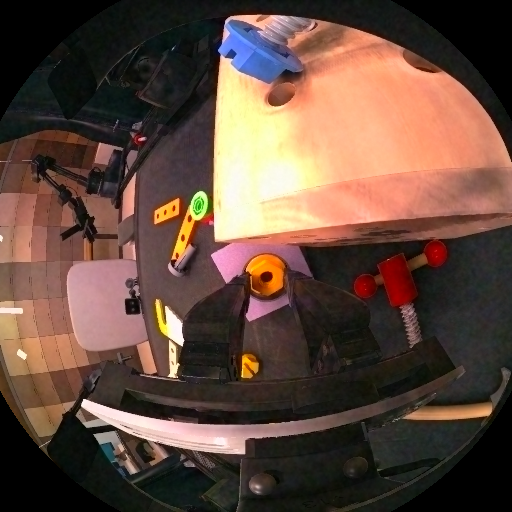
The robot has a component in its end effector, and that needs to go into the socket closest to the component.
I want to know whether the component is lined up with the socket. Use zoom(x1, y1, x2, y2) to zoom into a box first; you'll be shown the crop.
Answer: zoom(210, 210, 310, 310)
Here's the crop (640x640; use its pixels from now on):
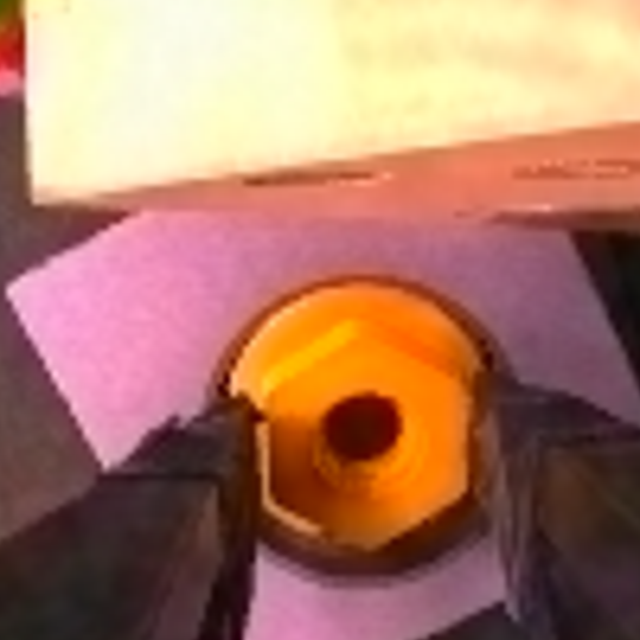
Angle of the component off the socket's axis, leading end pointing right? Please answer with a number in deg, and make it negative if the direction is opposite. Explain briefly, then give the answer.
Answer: Leading end at (360, 414)
10 mm back along its center line: (365, 438)
If it were straight, that would be at (364, 437)
The difference has a component of 1.4 px right
At about 8.28 px/mm, that's 1.4 / 8.28 = 0.2 mm
Its tail end leans asin(0.2 / 10) = 1° that way, so its leading end points left
Answer: -1
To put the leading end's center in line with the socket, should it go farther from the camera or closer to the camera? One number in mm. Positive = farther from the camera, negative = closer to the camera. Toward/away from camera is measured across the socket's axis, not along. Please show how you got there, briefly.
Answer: Leading end at (360, 414), socket at (364, 438)
Gap along the axis ≈ 3.2 mm
Pushed straight in, it lands at (359, 408)
Its miss has a component of 30.7 px closer to the camera
Scale that way ≈ 7.31 px/mm
Offset = 30.7 / 7.31 = 4.2 mm
Answer: +4.2
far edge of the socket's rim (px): (385, 577)
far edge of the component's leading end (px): (379, 537)
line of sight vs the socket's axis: 17 degrees
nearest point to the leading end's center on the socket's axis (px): (365, 445)
